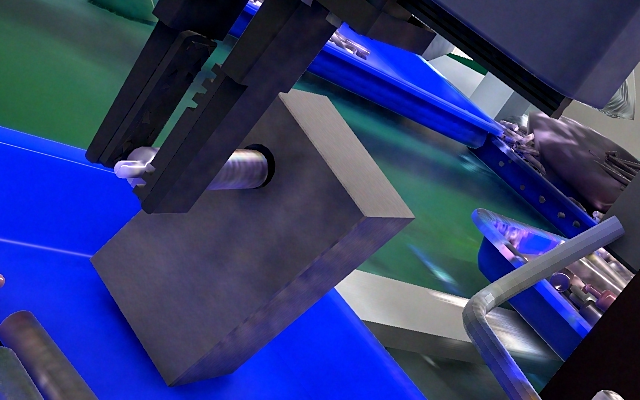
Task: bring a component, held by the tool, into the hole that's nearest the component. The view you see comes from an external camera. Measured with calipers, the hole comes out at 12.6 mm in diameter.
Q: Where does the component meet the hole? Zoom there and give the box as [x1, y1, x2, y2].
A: [200, 120, 300, 220]
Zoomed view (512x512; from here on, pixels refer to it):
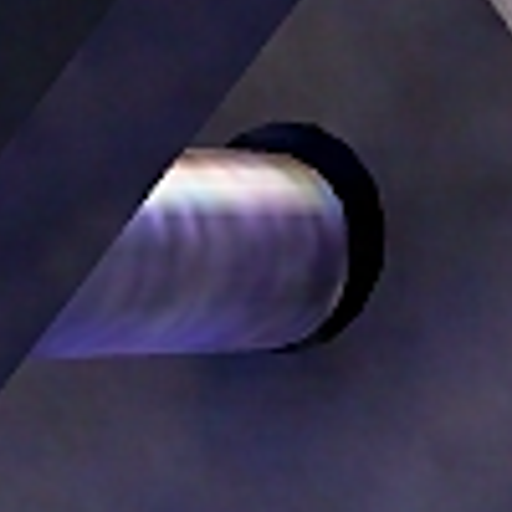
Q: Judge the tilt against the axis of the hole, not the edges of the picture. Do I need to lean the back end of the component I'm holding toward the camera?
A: No.
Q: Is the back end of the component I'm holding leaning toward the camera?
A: Yes.
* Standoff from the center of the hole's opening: 2 mm
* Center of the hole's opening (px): (283, 237)
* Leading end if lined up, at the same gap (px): (269, 236)
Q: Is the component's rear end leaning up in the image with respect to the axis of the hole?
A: No
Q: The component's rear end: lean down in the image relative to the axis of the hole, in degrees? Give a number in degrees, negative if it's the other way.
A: 3
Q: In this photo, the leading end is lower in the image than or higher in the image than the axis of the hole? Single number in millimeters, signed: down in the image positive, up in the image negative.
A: 1
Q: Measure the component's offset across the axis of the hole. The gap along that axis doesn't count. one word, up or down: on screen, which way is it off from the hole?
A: down
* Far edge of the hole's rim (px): (183, 228)
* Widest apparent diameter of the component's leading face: 198 px
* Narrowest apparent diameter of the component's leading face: 173 px
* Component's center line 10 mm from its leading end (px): (180, 250)
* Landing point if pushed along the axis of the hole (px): (283, 251)
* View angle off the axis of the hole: 30 degrees
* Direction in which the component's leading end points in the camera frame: [0.41, -0.03, 0.91]
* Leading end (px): (269, 250)
